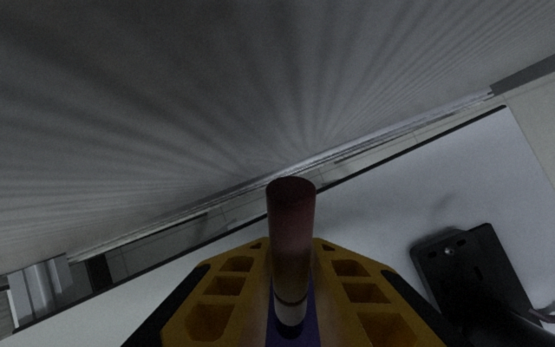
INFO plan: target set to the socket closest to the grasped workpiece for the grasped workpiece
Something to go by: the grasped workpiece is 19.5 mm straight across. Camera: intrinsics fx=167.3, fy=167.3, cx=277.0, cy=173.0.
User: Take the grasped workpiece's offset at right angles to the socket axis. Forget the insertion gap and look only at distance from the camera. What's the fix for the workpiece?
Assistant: Move it away from the camera.

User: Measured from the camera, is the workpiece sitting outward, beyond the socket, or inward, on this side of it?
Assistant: Inward

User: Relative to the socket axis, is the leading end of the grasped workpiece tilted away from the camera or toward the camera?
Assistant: Away

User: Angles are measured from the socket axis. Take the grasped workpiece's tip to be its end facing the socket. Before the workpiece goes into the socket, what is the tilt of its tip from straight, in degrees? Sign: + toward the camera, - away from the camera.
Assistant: -2.2°

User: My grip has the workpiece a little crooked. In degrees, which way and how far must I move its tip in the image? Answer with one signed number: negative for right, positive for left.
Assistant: 4.4°

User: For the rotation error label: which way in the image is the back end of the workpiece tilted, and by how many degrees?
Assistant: Left, 4.4°

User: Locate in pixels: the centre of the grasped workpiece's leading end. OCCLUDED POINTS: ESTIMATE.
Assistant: (290, 306)

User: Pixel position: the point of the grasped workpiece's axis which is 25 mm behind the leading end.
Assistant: (290, 283)

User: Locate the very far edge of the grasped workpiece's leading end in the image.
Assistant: (292, 290)

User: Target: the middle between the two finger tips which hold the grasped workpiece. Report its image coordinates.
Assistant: (290, 244)

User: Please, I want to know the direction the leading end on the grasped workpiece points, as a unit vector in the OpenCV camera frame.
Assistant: [0.03, 0.89, 0.46]

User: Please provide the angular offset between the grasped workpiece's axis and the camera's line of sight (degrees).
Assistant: 24.2

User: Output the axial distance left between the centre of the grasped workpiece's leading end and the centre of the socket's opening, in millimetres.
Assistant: 20.5

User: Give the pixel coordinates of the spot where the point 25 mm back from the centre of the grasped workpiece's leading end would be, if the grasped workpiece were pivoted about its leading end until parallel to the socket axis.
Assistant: (294, 282)

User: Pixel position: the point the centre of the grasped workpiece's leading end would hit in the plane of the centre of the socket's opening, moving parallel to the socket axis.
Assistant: (287, 323)

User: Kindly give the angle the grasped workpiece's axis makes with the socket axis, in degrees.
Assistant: 4.9
